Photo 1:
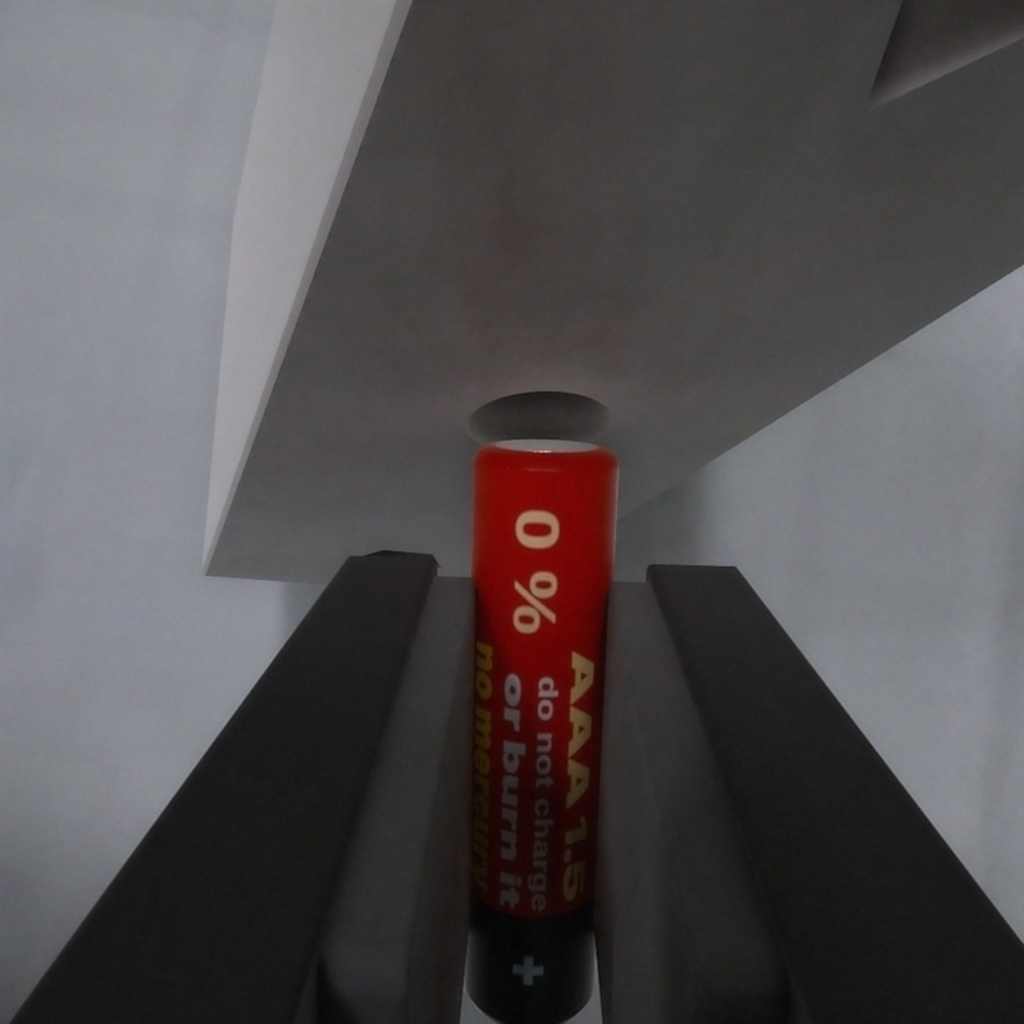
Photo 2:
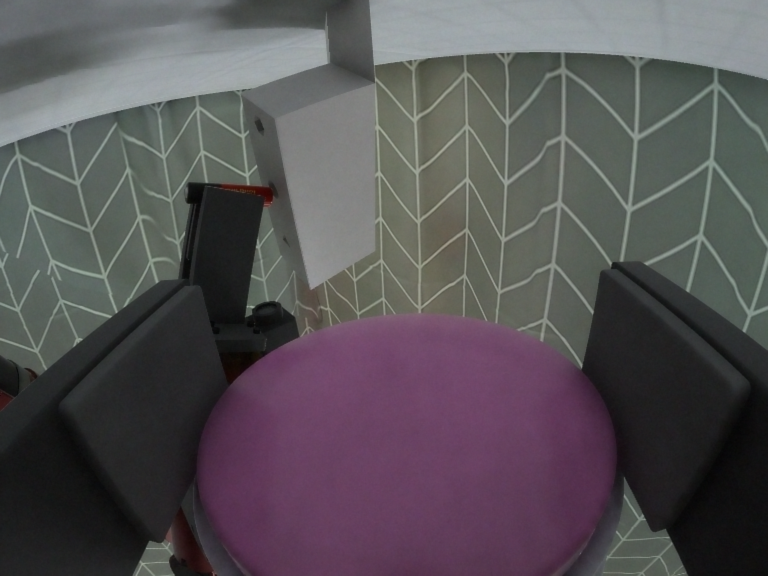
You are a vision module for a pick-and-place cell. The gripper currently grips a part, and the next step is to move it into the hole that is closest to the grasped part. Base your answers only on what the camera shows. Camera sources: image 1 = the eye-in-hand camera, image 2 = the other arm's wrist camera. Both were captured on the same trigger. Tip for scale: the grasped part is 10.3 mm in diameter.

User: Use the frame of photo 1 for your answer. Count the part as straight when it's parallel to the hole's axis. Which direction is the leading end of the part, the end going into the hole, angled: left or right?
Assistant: right

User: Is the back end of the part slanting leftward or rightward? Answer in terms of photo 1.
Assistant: It slants leftward.

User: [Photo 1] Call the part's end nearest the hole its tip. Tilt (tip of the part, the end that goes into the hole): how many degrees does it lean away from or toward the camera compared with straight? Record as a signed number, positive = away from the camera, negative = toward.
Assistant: -30.3°

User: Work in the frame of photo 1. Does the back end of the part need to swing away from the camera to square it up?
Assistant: No

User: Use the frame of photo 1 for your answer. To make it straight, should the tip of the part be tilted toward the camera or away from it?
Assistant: The tip should be tilted 30.3° away from the camera.

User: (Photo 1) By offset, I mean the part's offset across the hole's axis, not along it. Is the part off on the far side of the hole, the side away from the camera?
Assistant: No

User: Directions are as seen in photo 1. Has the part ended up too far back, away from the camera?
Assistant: No

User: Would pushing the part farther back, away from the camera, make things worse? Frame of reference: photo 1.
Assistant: No
